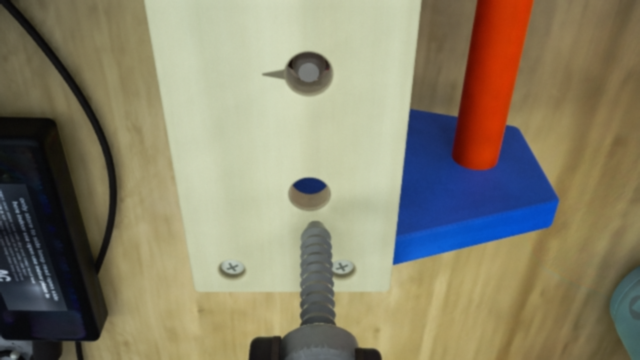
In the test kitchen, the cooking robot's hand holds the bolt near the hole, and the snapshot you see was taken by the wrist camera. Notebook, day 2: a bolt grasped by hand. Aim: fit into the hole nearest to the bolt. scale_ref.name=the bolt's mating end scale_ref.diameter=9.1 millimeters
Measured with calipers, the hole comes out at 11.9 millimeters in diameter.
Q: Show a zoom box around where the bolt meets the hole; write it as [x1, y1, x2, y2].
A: [260, 180, 430, 350]
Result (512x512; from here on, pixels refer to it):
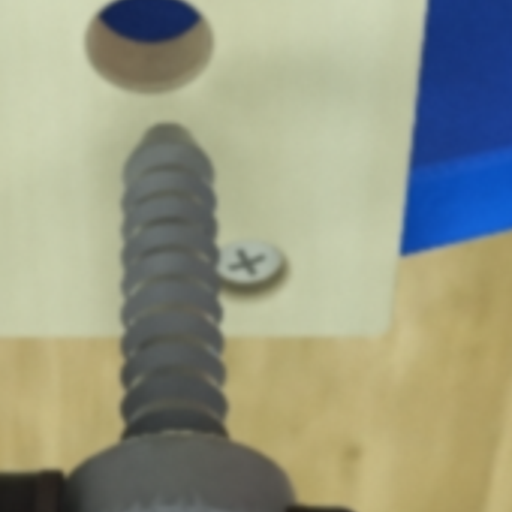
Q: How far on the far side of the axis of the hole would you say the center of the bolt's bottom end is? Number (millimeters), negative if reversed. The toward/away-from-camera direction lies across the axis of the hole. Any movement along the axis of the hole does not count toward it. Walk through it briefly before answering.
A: Leading end at (167, 142), hole at (149, 44)
Gap along the axis ≈ 10.2 mm
Pushed straight in, it lands at (167, 79)
Its miss has a component of 34.7 px away from the camera
Scale that way ≈ 7.68 px/mm
Offset = 34.7 / 7.68 = 4.5 mm
Answer: 4.5
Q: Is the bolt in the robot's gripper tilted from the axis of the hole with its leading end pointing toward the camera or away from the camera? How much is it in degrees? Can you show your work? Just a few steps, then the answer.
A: Leading end at (167, 142)
30 mm back along its center line: (173, 388)
If it were straight, that would be at (167, 372)
The difference has a component of 16.4 px away from the camera
At about 8.03 px/mm, that's 16.4 / 8.03 = 2.0 mm
Its rear end leans asin(2.0 / 30) = 4° that way, so its leading end points toward the camera
Answer: toward, 4°
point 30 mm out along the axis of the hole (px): (146, 249)
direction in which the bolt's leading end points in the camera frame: [-0.02, -0.64, 0.77]
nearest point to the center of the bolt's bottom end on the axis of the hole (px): (148, 107)
